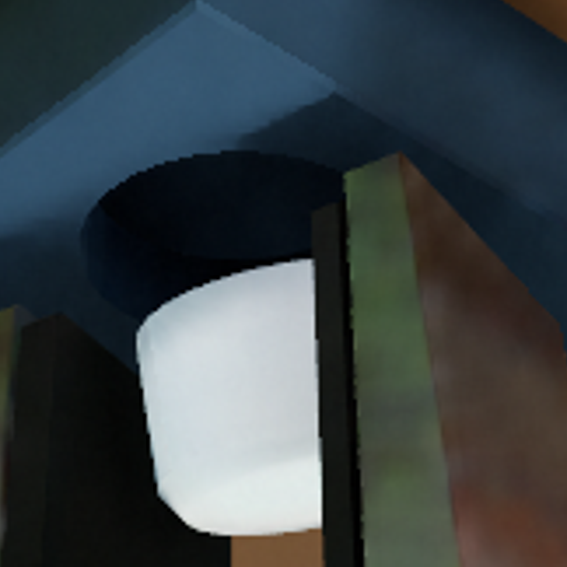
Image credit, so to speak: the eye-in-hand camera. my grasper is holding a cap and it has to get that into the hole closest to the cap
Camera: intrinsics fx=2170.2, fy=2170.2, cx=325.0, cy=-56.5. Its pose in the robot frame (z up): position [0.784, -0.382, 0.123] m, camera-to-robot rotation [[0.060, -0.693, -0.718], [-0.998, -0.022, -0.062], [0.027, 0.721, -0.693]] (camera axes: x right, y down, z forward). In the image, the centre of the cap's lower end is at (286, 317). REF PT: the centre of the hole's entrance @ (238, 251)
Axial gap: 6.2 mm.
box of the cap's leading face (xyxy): [137, 257, 433, 371]
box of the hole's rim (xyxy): [78, 152, 396, 340]
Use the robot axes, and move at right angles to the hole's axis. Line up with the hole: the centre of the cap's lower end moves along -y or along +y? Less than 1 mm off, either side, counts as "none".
+y
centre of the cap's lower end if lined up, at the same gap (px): (238, 321)
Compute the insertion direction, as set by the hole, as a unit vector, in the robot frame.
[0.00, 0.00, -1.00]
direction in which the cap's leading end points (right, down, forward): [-0.18, -0.86, 0.48]
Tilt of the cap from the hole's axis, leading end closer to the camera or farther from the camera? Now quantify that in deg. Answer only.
closer, 14°
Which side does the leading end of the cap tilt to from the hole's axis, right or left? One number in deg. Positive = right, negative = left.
-9
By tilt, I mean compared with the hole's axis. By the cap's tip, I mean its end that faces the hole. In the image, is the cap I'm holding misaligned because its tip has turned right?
No
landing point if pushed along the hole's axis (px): (285, 247)
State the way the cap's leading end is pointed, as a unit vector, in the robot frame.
[0.24, 0.17, -0.96]
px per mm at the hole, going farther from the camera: 7.9
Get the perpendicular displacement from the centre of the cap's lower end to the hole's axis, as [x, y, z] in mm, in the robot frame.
[-0.5, 3.5, 0.0]
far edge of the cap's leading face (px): (280, 367)
